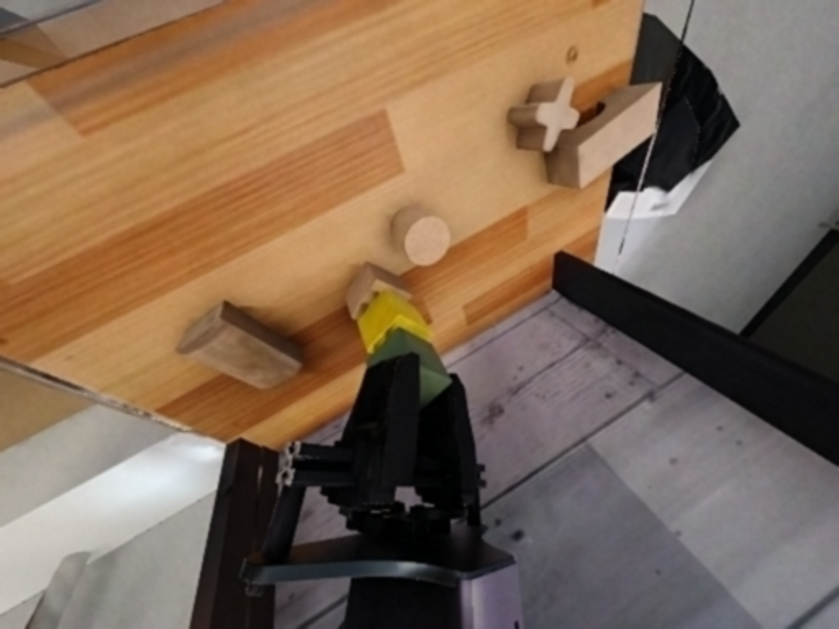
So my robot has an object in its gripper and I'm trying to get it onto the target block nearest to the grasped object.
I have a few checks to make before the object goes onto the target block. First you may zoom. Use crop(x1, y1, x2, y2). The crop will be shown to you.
crop(320, 250, 490, 420)
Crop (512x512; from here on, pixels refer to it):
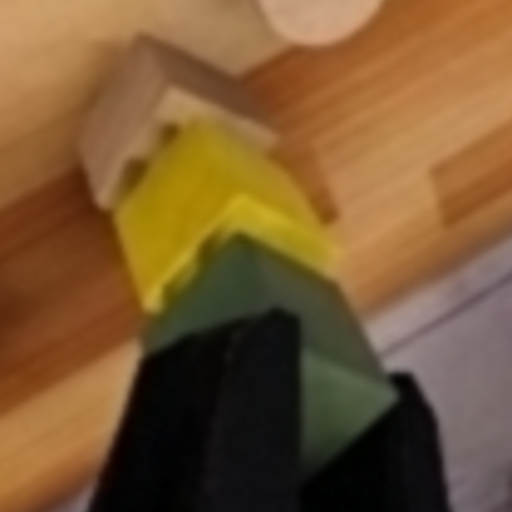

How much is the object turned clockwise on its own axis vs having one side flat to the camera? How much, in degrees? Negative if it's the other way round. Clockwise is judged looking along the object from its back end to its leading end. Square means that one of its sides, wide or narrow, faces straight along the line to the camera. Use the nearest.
-34

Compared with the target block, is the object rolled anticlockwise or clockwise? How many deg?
1 degree clockwise

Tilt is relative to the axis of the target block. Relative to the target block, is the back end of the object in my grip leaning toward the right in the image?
No

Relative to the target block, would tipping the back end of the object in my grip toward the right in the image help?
Yes

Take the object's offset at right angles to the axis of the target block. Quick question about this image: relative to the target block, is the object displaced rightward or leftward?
It's displaced leftward.
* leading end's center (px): [241, 308]
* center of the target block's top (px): [247, 280]
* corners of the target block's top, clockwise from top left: [240, 193], [344, 250], [252, 353], [141, 312]
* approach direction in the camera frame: [-0.39, -0.55, 0.74]
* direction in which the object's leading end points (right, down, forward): [-0.31, -0.58, 0.76]
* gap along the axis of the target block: 3.7 mm
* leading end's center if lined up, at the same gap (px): [253, 293]
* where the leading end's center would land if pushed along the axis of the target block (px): [234, 295]
